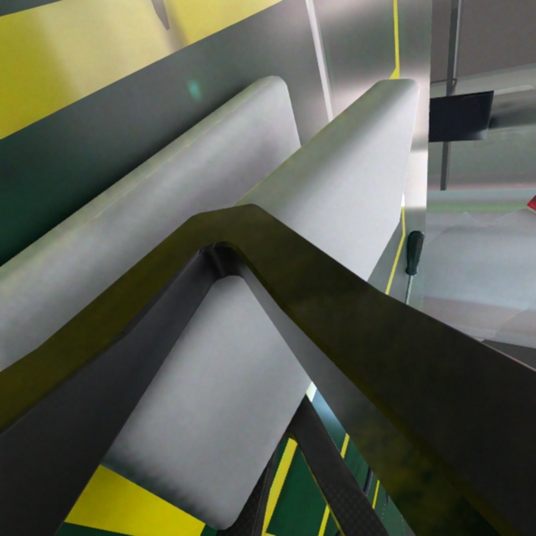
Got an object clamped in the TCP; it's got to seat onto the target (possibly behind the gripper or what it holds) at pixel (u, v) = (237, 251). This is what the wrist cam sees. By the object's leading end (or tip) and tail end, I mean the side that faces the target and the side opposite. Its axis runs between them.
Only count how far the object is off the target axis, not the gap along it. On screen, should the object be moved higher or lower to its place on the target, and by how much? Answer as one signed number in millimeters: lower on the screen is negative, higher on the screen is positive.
-2 mm
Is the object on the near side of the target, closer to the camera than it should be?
No
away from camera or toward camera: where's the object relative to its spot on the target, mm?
away from camera, 3 mm
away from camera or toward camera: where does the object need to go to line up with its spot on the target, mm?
toward camera, 3 mm
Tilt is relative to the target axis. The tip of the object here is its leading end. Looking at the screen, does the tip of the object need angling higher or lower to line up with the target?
Lower
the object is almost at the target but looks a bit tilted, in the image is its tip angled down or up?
its tip is angled up.
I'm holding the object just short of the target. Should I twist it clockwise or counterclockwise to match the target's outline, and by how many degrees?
Counterclockwise, 3 degrees.
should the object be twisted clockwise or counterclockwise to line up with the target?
counterclockwise
